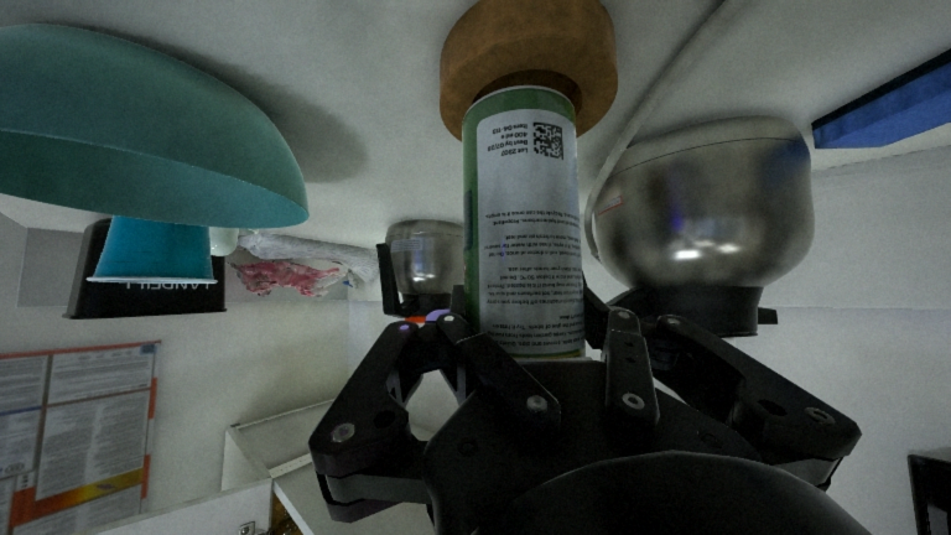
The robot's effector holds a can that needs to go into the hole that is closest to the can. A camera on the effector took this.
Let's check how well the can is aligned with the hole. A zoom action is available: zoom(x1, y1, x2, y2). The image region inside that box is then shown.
zoom(310, 0, 790, 480)
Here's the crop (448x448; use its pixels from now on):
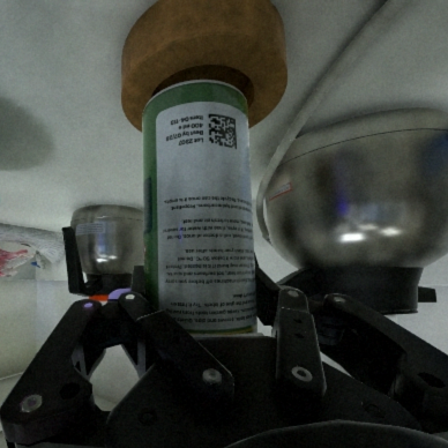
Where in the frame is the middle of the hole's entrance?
x=199, y=105
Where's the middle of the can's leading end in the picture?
x=193, y=114
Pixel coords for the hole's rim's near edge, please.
x=199, y=65
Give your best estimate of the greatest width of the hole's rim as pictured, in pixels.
107 px
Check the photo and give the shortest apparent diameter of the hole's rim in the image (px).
67 px
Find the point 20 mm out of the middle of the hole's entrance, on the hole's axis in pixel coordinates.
x=200, y=135
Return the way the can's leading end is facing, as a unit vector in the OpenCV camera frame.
[-0.01, -1.00, 0.08]
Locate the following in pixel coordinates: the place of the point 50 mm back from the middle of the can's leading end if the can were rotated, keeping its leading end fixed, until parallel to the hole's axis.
x=195, y=191
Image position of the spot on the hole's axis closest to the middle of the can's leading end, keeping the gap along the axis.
x=200, y=117
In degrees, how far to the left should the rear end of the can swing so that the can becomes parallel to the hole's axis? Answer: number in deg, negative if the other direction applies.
0
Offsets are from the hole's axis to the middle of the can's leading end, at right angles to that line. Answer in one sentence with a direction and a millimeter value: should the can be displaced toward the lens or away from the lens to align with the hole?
It should be displaced 3 mm away from the lens.
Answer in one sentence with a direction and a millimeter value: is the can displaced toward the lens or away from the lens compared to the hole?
It is displaced 3 mm toward the lens.
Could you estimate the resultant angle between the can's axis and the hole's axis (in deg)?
1 degree
